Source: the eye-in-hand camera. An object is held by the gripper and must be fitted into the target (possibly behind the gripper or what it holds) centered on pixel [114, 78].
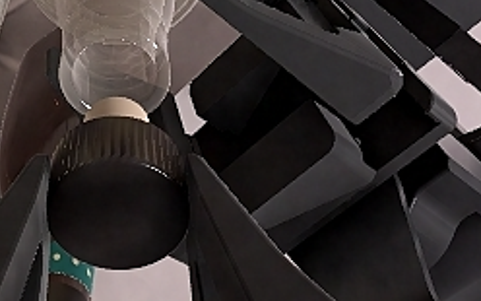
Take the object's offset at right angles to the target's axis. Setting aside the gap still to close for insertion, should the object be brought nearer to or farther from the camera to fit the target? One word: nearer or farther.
nearer
